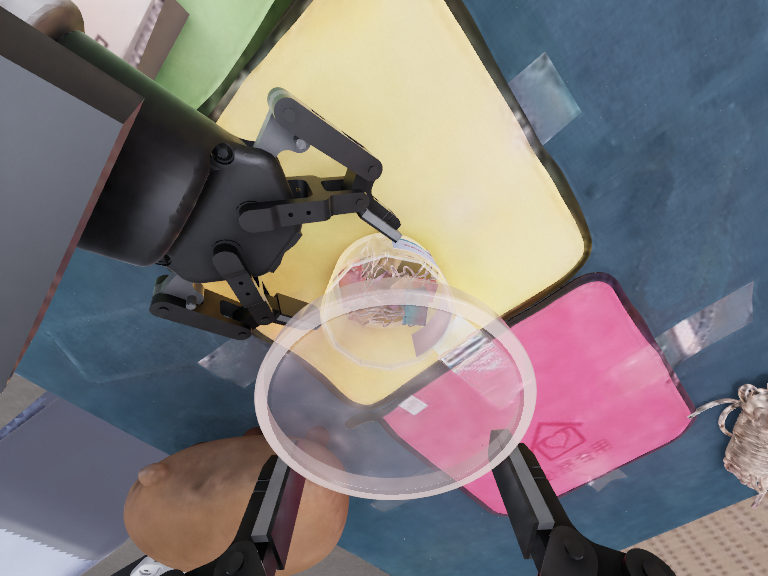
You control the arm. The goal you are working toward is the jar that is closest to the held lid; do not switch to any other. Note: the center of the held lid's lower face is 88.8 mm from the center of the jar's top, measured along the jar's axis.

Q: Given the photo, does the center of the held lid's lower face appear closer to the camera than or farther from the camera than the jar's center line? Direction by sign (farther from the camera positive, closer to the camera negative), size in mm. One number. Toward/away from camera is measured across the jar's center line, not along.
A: -16.0
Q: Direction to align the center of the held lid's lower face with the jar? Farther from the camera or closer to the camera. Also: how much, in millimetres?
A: 16.0 mm farther
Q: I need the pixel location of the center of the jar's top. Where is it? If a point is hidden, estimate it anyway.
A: x=388, y=317
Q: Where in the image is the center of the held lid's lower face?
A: x=394, y=396
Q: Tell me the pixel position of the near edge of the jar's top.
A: x=382, y=255
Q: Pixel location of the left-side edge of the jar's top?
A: x=324, y=323
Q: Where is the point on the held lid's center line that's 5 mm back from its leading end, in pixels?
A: x=395, y=406
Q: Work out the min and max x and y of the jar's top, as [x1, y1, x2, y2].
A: [323, 256, 452, 369]
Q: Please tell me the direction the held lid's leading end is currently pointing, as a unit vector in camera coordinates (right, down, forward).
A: [-0.01, -0.41, 0.91]
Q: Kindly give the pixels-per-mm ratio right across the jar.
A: 1.4
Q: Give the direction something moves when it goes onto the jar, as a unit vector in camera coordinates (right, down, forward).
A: [-0.03, -0.40, 0.92]
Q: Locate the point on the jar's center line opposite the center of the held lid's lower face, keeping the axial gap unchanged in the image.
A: x=398, y=425
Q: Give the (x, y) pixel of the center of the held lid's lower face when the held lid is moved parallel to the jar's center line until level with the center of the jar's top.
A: x=385, y=297
